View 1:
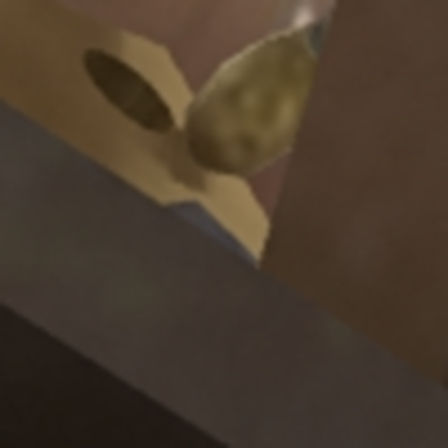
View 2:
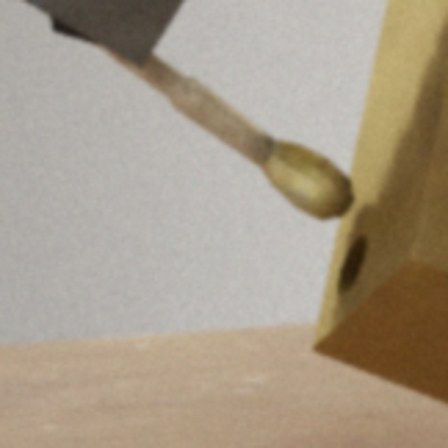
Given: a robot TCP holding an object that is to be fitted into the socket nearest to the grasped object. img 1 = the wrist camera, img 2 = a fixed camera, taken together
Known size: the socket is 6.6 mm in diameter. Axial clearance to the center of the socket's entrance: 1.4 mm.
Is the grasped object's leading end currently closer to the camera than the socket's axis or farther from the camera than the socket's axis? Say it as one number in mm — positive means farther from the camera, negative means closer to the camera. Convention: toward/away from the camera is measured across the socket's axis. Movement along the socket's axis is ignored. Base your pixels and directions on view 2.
5
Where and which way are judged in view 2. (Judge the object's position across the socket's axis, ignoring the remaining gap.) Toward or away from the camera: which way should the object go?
Toward the camera
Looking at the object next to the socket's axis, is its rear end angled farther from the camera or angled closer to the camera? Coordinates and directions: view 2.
Closer
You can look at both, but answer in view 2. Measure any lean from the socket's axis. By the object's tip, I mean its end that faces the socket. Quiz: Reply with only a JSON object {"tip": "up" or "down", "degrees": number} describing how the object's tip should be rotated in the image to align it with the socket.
{"tip": "up", "degrees": 13}
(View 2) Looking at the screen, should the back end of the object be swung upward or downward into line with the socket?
downward
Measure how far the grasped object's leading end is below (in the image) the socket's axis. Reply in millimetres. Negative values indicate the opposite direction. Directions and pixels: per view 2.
-5
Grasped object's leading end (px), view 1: (208, 160)
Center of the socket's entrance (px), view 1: (129, 91)
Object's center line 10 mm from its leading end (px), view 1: (311, 39)
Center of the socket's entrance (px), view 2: (352, 264)
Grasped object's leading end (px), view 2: (346, 208)
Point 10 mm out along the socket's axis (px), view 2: (263, 229)
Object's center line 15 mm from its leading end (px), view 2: (234, 127)
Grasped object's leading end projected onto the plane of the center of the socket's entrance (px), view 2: (359, 213)
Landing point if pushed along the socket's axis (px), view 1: (191, 178)
